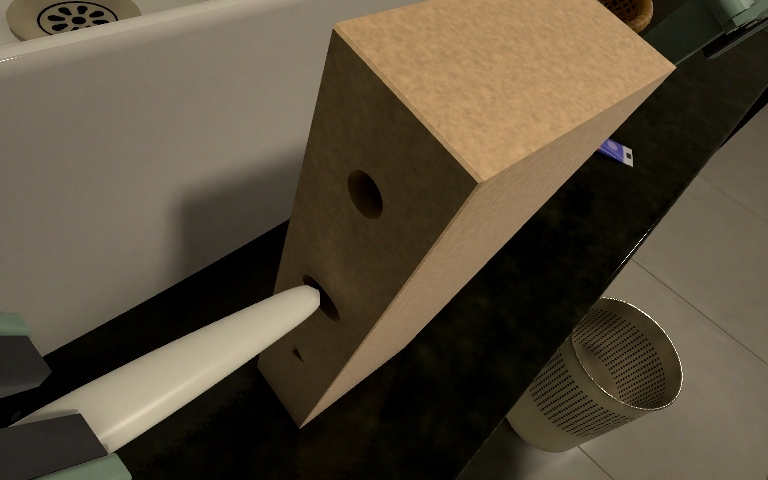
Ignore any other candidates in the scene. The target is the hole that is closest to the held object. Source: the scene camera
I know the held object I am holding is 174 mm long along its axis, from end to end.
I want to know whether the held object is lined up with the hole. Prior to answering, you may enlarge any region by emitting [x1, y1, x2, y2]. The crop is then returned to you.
[100, 190, 390, 480]
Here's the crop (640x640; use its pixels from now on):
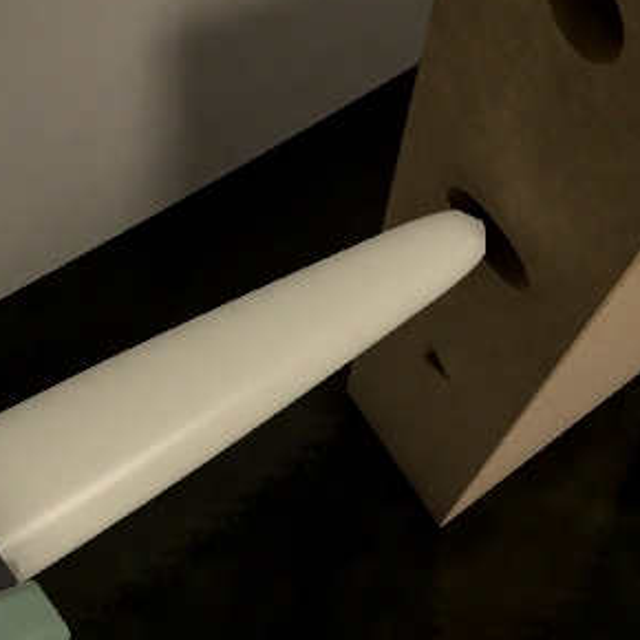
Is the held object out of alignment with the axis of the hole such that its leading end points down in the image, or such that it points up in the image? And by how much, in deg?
down, 1°
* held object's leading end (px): (481, 225)
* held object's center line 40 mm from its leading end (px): (69, 461)
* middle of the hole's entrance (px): (487, 238)
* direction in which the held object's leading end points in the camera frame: [0.71, -0.39, 0.58]
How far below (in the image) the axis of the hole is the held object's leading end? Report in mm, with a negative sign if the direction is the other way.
-1.5
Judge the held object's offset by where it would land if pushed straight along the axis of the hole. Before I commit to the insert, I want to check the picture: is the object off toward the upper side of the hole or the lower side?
It's off toward the upper side in the picture.
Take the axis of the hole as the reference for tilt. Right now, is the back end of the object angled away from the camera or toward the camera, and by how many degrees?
Toward the camera, 4 degrees
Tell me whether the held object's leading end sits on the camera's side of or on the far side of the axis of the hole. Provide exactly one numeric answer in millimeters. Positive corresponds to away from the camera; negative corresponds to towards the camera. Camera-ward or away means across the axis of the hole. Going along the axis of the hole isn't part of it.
-5.5
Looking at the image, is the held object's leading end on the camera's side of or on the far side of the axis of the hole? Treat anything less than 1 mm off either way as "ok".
camera's side
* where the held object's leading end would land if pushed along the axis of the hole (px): (497, 215)
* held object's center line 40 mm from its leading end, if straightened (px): (74, 472)
